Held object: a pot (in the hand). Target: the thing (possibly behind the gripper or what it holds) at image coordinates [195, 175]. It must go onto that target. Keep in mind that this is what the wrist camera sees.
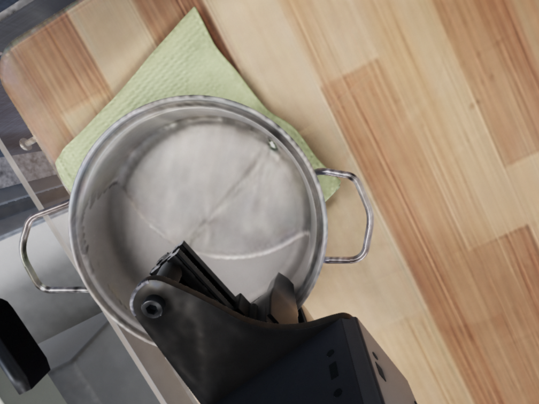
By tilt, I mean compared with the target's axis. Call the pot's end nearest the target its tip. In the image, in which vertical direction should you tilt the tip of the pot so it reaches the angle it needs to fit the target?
Up
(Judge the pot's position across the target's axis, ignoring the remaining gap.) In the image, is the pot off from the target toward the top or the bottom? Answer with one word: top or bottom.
bottom
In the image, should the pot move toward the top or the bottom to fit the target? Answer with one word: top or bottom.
top
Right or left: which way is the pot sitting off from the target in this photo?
right
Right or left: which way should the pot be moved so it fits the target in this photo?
left
